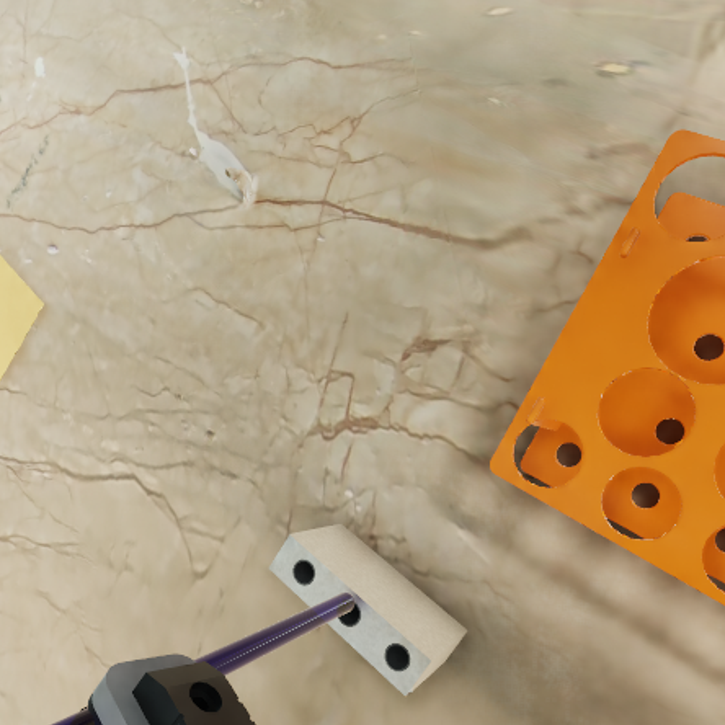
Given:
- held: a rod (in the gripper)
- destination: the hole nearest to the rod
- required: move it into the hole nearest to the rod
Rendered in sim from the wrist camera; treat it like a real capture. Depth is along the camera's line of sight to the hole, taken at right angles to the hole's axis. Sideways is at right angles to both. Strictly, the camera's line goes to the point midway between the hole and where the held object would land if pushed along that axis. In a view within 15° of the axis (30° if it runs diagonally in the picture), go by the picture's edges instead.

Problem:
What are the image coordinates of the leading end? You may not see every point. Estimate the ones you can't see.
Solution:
(348, 600)
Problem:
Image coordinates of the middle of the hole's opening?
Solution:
(348, 613)
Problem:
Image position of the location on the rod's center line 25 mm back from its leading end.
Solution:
(312, 618)
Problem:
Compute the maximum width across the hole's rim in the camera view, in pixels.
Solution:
24
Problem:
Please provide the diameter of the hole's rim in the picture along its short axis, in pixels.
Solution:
20
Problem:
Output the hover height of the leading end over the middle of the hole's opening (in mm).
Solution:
1
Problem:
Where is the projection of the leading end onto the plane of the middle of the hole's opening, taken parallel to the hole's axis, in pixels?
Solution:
(350, 600)
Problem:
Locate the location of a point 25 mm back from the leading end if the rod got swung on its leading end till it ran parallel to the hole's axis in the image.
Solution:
(310, 617)
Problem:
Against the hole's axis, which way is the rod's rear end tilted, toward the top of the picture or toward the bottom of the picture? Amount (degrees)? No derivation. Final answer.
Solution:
1° down
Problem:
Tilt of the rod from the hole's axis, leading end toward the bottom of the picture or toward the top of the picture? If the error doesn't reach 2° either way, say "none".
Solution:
none
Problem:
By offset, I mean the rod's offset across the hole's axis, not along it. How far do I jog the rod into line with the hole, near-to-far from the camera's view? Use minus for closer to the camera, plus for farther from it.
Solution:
+2 mm
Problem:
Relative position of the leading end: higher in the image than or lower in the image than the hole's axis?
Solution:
higher
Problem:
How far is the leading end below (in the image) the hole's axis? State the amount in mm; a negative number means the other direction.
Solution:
-4
